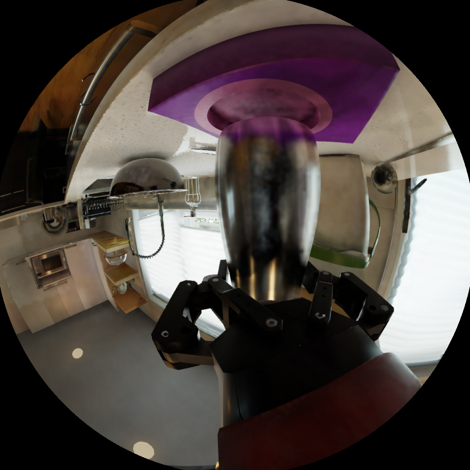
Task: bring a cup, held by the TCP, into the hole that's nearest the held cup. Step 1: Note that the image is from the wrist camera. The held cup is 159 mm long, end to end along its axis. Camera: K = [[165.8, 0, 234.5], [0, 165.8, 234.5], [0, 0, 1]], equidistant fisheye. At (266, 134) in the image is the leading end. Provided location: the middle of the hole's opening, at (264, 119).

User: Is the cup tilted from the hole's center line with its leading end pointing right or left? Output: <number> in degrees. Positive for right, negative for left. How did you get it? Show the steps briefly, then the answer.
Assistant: Leading end at (266, 134)
50 mm back along its center line: (269, 192)
If it were straight, that would be at (267, 192)
The difference has a component of 2.1 px right
At about 1.21 px/mm, that's 2.1 / 1.21 = 1.7 mm
Its back end leans asin(1.7 / 50) = 2° that way, so its leading end points left
Final answer: -2
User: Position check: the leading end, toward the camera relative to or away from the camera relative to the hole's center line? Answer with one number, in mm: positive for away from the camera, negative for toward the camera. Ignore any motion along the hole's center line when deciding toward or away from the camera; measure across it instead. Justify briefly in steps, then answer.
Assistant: Leading end at (266, 134), hole at (264, 119)
Gap along the axis ≈ 8.1 mm
Pushed straight in, it lands at (265, 125)
Its miss has a component of 5.9 px away from the camera
Scale that way ≈ 0.48 px/mm
Offset = 5.9 / 0.48 = 12.3 mm
Final answer: 12.3
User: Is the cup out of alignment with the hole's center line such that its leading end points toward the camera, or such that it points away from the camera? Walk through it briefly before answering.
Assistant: If it were straight, the cup would be seen about 69° from end-on
It's seen about 71° from end-on
Its back end leans 71 - 69 = 2° away from the camera, so its leading end points toward the camera
Final answer: toward
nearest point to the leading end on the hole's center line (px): (265, 128)
